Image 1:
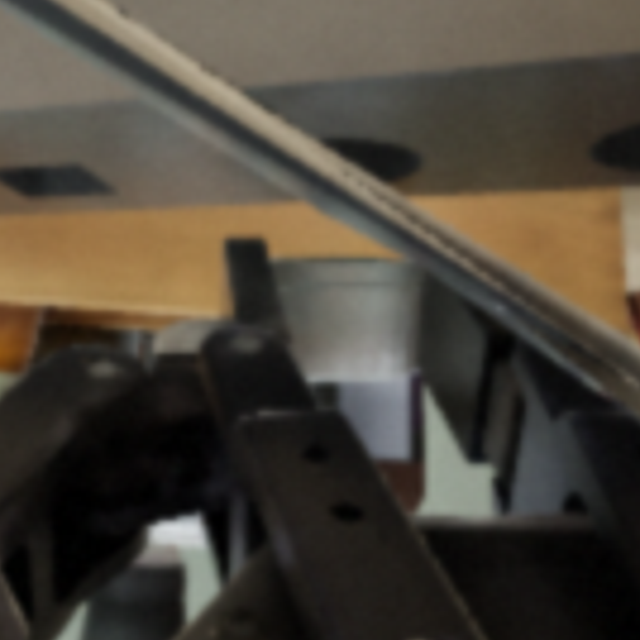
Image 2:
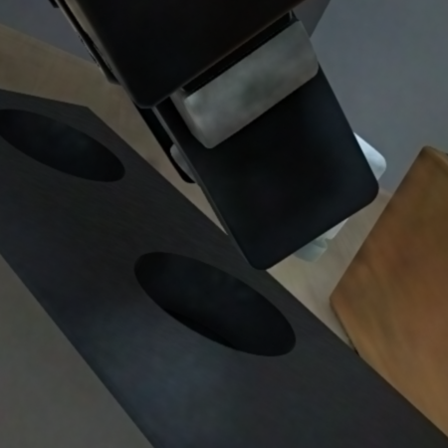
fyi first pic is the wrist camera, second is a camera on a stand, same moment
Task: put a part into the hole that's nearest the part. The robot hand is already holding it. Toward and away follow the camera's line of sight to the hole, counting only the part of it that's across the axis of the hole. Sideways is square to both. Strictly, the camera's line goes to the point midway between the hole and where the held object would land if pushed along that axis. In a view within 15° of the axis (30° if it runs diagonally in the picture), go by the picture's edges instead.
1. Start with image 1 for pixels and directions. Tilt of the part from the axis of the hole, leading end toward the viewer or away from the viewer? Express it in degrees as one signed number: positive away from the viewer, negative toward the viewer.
-13

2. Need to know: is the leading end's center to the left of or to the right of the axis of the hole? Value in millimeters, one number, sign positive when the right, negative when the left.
0.2

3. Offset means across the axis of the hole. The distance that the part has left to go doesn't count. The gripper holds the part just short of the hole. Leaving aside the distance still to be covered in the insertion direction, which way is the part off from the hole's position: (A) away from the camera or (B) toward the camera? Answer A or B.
B

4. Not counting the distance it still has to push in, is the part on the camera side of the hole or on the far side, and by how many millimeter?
On the camera side, 5.0 mm.
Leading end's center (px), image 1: x=334, y=259
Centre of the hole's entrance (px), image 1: x=334, y=165
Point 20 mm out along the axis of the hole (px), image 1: x=333, y=272
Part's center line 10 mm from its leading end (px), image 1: x=334, y=316
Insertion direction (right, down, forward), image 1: [0.05, -0.98, 0.20]
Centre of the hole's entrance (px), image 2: x=215, y=301
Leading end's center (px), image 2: x=242, y=204
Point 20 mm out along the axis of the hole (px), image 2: x=269, y=204
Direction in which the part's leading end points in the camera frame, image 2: [-0.57, 0.75, 0.33]
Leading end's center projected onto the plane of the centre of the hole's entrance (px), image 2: x=191, y=296
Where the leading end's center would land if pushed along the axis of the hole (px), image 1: x=335, y=157
